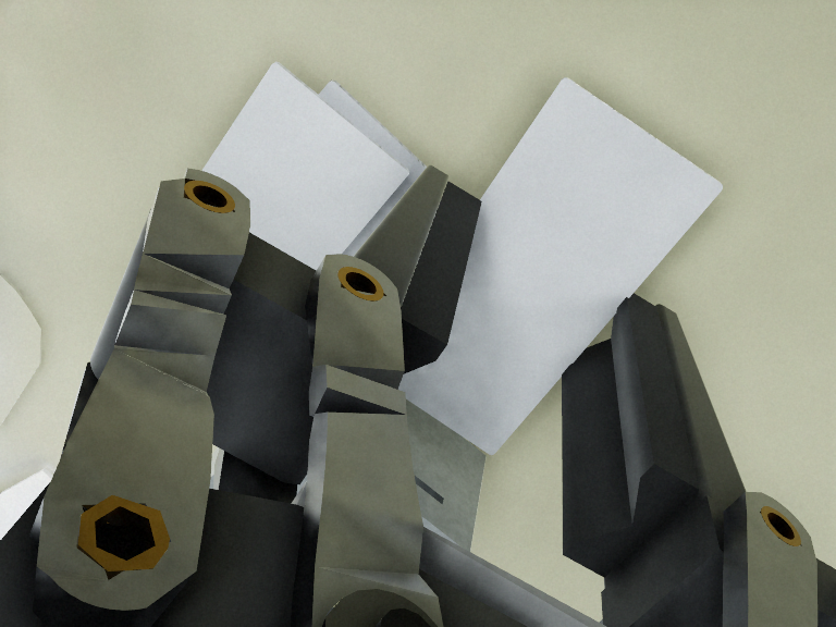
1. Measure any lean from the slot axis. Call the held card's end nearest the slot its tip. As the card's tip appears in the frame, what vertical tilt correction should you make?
Tip tilted up
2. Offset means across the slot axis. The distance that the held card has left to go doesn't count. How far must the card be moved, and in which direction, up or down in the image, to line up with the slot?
0.9 mm down
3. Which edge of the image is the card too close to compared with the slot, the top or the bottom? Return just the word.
top
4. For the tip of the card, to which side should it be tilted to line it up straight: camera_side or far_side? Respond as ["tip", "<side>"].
["tip", "camera_side"]
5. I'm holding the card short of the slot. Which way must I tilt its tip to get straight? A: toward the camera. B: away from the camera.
A
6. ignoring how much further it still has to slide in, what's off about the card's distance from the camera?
it's too far
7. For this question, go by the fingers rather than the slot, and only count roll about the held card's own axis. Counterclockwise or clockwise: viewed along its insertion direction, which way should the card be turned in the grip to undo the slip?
It should be turned counterclockwise in the grip.
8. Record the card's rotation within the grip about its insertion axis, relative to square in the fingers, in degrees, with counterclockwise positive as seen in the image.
-7°
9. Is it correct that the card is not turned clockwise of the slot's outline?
No
